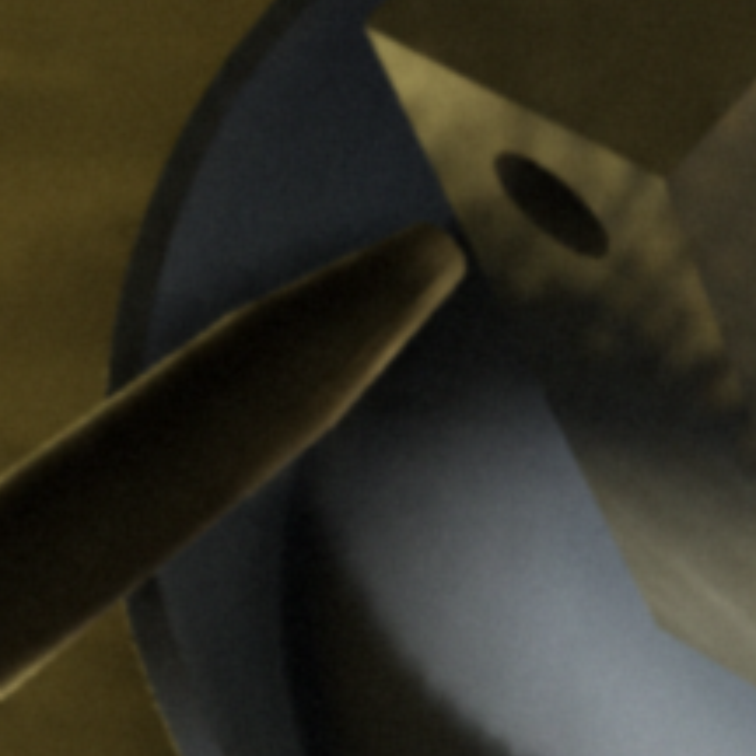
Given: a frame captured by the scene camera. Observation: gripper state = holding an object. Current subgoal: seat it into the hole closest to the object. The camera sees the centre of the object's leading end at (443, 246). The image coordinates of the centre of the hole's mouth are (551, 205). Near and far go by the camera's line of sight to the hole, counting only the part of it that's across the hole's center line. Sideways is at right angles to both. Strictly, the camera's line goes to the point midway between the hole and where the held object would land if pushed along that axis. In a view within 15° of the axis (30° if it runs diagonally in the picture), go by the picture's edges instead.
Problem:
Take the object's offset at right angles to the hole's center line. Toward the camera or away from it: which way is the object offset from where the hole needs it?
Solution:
Toward

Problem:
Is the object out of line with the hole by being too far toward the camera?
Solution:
Yes

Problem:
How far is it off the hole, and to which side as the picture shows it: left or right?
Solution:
3 mm to the left

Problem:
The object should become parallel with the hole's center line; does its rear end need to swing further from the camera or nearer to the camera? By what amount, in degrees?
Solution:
further, 4.9°

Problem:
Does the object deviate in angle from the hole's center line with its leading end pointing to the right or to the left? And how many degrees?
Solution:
right, 7.5°

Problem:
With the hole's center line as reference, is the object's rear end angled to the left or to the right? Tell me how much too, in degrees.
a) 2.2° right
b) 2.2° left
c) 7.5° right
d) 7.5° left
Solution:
d
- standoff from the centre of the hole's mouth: 7 mm
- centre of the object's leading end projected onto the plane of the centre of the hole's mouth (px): (525, 164)
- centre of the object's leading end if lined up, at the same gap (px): (472, 288)
